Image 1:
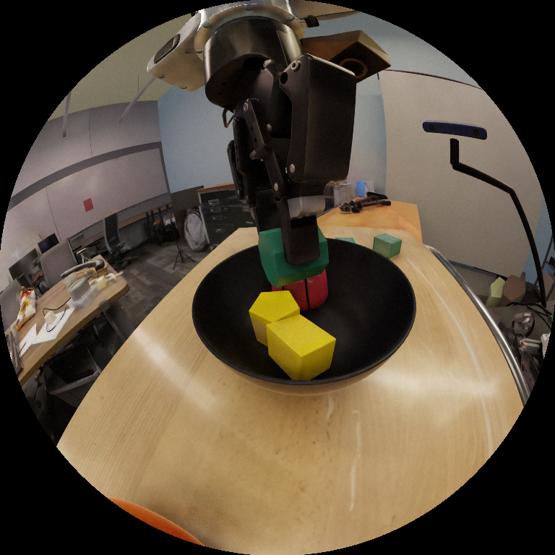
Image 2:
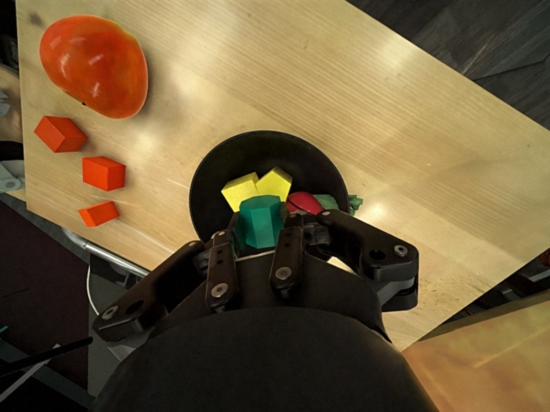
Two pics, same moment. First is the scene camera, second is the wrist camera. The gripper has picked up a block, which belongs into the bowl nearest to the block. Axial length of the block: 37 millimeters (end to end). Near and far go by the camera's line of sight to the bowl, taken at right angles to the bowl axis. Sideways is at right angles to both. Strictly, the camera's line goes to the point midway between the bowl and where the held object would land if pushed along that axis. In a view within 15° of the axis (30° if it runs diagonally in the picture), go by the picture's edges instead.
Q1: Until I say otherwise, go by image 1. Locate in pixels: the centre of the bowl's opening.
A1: (303,279)
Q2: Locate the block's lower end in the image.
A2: (295,277)
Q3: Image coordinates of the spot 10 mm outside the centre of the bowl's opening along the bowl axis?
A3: (302,267)
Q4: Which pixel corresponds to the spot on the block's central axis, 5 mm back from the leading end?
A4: (294,271)
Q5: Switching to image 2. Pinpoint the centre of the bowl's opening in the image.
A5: (265,217)
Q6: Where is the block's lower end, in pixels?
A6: (263,212)
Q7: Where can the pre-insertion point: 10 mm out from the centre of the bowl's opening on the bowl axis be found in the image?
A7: (263,221)
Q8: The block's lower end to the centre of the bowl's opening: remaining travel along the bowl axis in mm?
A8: 4 mm
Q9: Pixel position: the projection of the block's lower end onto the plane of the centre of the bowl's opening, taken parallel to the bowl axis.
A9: (264,210)
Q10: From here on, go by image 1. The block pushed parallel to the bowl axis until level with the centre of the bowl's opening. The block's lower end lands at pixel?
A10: (295,282)
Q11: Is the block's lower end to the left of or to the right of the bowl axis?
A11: left
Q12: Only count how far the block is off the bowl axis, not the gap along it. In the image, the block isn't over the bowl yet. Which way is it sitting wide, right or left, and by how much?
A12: Left, 6 mm
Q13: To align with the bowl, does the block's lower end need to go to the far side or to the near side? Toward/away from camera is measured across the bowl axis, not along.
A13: far side
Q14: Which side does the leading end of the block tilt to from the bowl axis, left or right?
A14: right
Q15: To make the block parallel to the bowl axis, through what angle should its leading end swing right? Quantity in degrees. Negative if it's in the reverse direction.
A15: -4
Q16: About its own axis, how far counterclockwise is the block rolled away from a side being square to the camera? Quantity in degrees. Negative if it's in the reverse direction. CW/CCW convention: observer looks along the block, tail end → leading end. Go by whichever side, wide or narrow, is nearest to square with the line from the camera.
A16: 23
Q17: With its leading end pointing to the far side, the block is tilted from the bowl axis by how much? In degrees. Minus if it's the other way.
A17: -10
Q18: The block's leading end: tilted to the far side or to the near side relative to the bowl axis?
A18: near side
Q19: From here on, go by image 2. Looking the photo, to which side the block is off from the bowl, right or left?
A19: Left
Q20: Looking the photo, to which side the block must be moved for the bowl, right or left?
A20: Right
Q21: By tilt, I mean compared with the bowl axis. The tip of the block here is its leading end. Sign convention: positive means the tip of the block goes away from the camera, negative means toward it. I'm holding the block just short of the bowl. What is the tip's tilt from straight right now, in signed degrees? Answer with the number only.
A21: 5
